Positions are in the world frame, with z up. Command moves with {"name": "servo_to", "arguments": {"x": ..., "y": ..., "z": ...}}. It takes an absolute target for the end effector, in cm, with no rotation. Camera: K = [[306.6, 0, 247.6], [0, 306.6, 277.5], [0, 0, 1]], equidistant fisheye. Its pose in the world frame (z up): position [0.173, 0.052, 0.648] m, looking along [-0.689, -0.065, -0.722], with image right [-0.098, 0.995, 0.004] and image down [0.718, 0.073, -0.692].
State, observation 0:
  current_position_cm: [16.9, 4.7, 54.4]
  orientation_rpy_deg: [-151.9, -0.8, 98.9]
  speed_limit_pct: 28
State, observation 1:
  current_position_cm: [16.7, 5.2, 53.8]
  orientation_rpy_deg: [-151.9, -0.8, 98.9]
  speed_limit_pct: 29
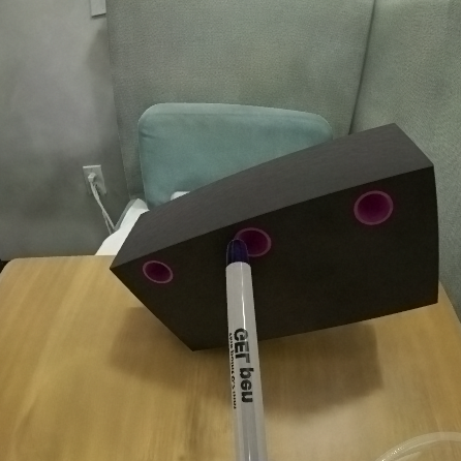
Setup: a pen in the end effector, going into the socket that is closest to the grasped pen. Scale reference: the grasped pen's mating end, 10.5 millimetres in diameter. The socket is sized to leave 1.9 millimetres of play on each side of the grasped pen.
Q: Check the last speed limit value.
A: 29%
